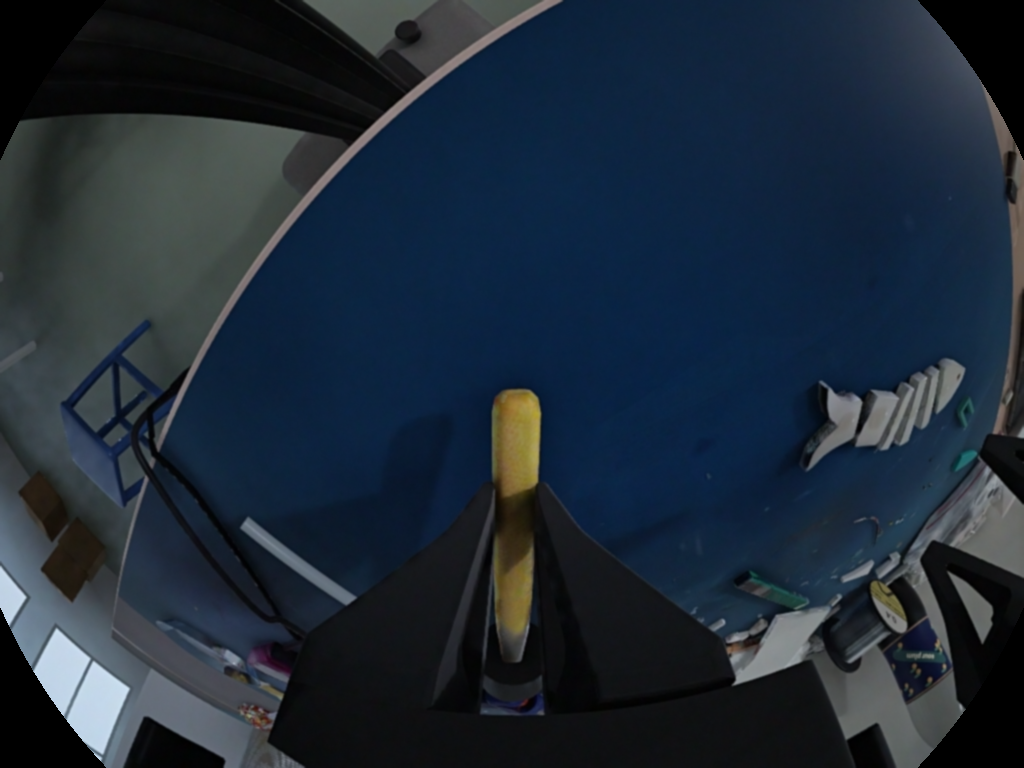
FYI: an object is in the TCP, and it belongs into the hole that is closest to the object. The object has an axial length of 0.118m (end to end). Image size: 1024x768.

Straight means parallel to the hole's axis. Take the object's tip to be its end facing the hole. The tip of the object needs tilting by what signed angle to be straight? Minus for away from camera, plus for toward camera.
-13°
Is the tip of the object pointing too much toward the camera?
Yes
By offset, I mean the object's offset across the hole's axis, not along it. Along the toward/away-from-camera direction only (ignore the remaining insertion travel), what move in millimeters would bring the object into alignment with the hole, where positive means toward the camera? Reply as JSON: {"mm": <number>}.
{"mm": -5}
